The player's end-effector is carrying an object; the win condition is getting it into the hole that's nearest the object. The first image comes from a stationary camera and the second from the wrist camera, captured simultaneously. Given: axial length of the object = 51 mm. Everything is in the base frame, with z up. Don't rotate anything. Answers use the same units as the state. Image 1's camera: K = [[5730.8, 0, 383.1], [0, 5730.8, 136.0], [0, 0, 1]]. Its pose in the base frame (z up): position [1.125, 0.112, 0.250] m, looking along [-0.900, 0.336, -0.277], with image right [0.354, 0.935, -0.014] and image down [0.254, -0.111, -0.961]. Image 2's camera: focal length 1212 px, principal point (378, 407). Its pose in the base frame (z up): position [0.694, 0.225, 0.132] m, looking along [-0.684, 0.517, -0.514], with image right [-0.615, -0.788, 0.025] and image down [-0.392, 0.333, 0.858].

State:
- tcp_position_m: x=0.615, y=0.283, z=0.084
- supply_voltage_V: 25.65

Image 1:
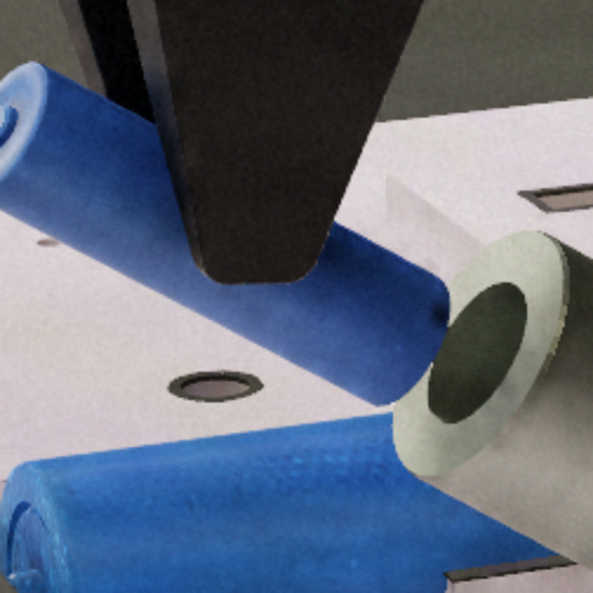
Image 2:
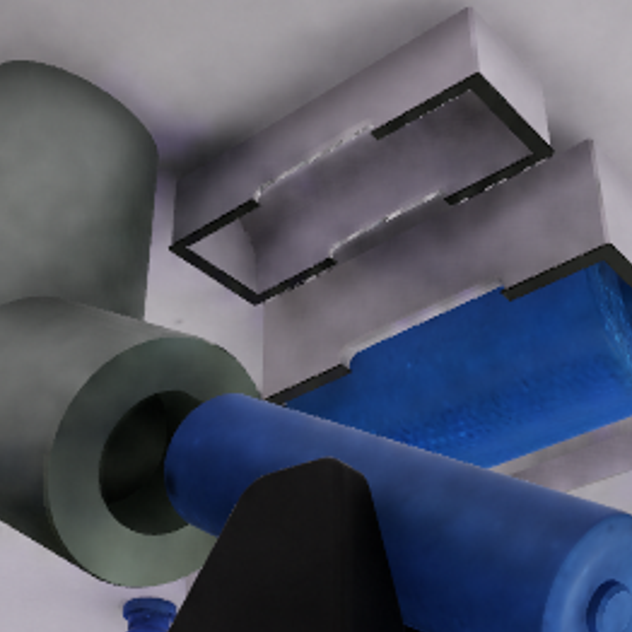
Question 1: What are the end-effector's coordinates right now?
x=0.615, y=0.283, z=0.084
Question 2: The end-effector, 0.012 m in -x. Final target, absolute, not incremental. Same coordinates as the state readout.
x=0.603, y=0.283, z=0.084
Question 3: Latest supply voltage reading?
25.65 V
